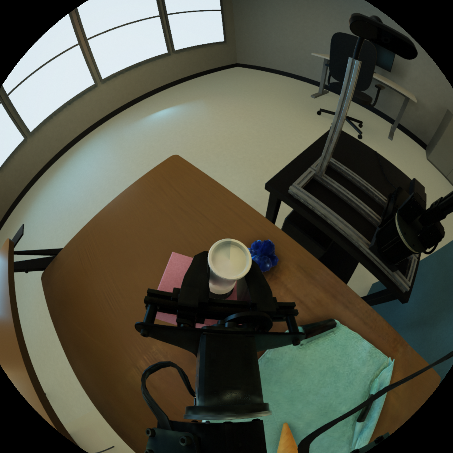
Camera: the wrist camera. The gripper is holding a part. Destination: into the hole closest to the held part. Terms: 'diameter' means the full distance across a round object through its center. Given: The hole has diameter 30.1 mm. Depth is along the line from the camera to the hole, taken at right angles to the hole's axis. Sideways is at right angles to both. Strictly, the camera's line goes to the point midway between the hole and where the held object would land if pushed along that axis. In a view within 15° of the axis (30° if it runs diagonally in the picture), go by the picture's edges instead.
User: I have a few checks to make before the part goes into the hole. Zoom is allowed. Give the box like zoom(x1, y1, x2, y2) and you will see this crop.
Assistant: zoom(170, 210, 280, 320)
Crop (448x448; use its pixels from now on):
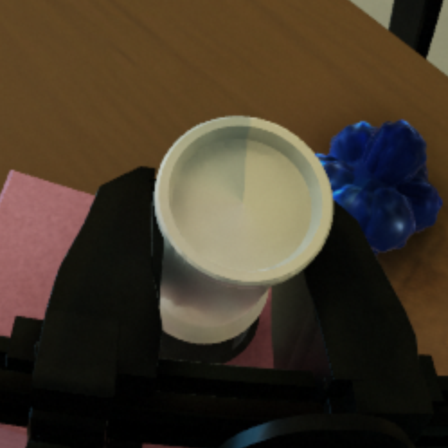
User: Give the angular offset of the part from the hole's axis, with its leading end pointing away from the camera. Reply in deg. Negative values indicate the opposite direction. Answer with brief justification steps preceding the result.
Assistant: Leading end at [202, 278]
30 mm back along its center line: [225, 235]
If it were straight, that would be at [241, 202]
The difference has a component of 33.6 px closer to the camera
At about 4.27 px/mm, that's 33.6 / 4.27 = 7.9 mm
Its back end leans asin(7.9 / 30) = 15° that way, so its leading end points farther from the camera
=> 15
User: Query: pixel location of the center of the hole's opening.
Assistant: [189, 301]
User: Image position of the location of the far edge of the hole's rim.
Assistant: [214, 253]
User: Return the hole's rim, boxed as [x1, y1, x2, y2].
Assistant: [124, 245, 252, 361]
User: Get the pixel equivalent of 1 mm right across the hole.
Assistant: 4.4
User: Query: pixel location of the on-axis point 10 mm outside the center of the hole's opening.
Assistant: [200, 280]
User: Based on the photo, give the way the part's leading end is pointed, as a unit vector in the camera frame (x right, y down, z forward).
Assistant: [-0.18, 0.52, 0.84]
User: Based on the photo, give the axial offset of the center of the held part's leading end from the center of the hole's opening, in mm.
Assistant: 10.2
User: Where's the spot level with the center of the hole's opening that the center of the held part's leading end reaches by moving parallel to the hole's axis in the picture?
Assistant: [191, 299]
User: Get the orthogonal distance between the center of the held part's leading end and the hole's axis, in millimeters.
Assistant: 0.6
